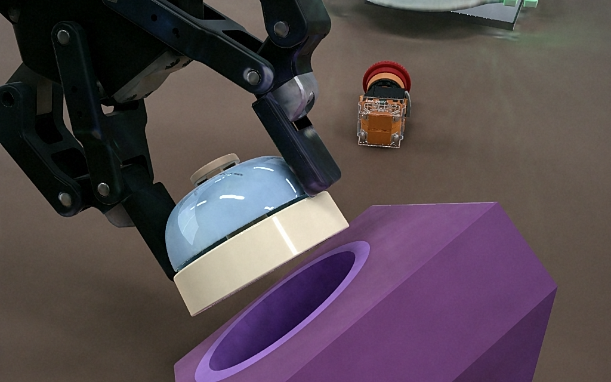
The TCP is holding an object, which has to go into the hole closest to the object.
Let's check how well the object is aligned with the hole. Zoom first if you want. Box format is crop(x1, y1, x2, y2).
crop(150, 62, 470, 382)
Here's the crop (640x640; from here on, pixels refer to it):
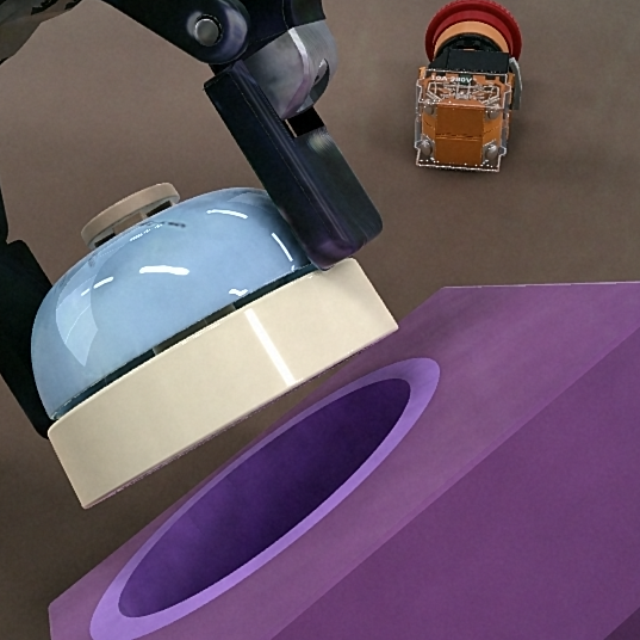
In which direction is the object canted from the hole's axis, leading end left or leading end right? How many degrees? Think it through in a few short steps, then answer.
Leading end at [244, 418]
30 mm back along its center line: [165, 278]
If it were straight, that would be at [146, 289]
The difference has a component of 23.0 px right
At about 5.42 px/mm, that's 23.0 / 5.42 = 4.2 mm
Its rear end leans asin(4.2 / 30) = 8° that way, so its leading end points left
Answer: left, 8 degrees
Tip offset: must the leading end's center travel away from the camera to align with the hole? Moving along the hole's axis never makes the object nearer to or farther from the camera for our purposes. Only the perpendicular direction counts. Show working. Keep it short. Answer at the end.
Leading end at [244, 418], hole at [263, 491]
Gap along the axis ≈ 13.7 mm
Pushed straight in, it lands at [288, 475]
Its miss has a component of 2.7 px toward the camera
Scale that way ≈ 1.21 px/mm
Offset = 2.7 / 1.21 = 2.2 mm
Answer: yes
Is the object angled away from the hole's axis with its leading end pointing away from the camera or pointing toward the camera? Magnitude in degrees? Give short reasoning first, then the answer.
If it were straight, the object would be seen about 80° from end-on
It's seen about 90° from end-on
Its rear end leans 90 - 80 = 10° away from the camera, so its leading end points toward the camera
Answer: toward, 10 degrees
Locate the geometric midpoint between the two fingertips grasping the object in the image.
[224, 361]
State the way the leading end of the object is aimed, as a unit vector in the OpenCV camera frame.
[0.50, 0.86, -0.09]
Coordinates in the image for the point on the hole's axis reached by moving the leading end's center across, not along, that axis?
[220, 434]
